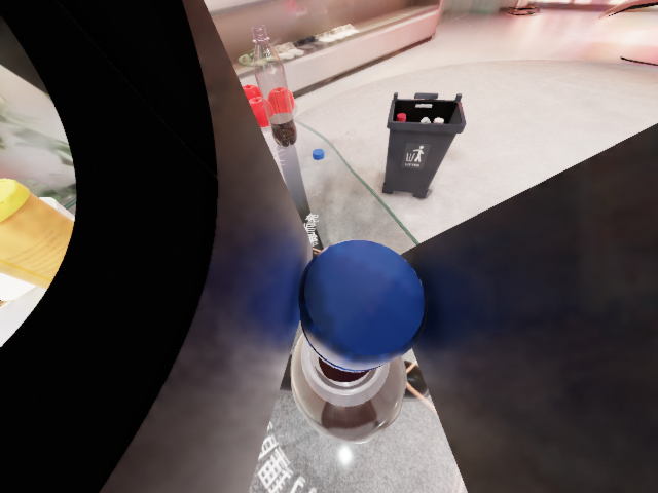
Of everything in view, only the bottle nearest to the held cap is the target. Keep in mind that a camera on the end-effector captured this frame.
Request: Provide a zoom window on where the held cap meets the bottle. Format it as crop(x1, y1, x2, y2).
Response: crop(260, 230, 470, 440)
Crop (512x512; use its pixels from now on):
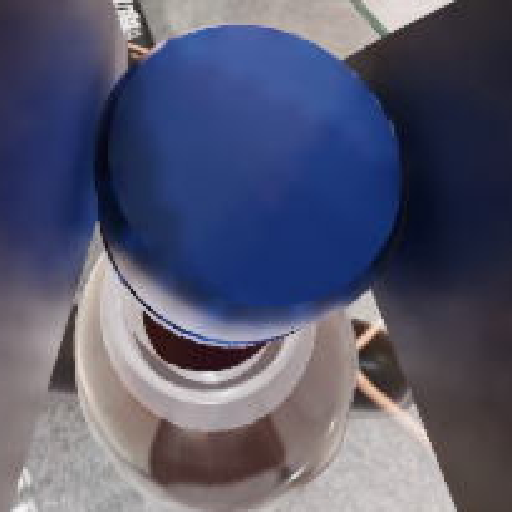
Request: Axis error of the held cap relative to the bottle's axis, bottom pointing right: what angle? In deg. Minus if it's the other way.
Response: -8
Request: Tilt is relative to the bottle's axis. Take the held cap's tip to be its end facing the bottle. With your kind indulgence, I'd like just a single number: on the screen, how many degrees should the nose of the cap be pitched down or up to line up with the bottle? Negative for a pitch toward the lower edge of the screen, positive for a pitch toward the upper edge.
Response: -3°
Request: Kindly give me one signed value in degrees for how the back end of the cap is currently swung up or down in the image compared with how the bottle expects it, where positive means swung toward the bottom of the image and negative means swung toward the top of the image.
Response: +3°
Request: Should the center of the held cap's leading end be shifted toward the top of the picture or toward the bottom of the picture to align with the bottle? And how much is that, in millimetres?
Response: 7 mm down
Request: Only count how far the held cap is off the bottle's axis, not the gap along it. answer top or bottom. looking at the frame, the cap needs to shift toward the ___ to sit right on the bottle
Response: bottom
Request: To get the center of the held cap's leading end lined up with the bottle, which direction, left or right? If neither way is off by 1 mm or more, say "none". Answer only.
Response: left
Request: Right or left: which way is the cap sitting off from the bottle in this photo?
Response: right
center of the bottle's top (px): (202, 272)
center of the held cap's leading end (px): (224, 202)
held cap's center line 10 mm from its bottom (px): (238, 176)
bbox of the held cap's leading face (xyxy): [99, 90, 350, 346]
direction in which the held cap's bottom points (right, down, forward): [-0.05, 0.54, 0.84]
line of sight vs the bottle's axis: 12°
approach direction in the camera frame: [0.09, 0.58, 0.81]
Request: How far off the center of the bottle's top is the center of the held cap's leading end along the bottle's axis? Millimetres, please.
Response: Can't tell exactly when looking along the axis: probably 3 to 14 mm. A side view would settle it.
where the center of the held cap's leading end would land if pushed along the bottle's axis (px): (224, 218)
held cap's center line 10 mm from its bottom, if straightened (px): (225, 171)
